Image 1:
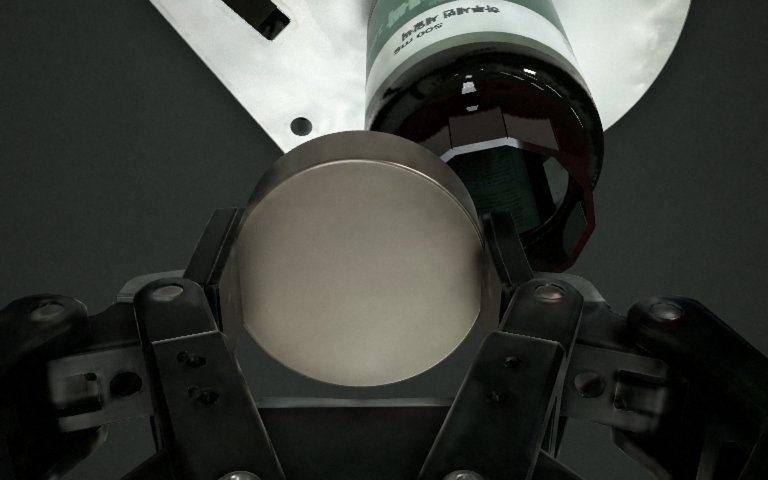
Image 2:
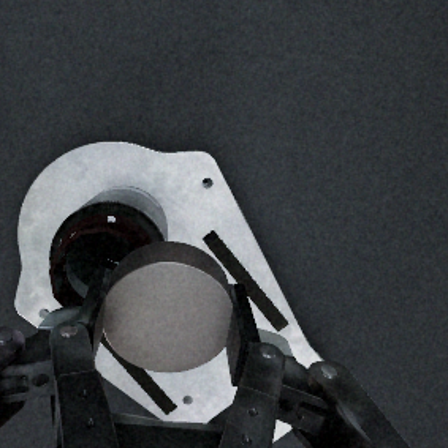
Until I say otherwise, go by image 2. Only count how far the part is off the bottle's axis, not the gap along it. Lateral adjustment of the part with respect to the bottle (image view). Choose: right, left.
Left

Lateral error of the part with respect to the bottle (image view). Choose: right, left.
Right

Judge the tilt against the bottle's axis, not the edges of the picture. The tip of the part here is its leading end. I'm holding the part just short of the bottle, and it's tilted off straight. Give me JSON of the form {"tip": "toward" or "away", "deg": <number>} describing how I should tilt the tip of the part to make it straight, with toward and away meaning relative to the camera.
{"tip": "away", "deg": 12.5}

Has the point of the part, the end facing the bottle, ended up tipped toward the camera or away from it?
Toward the camera
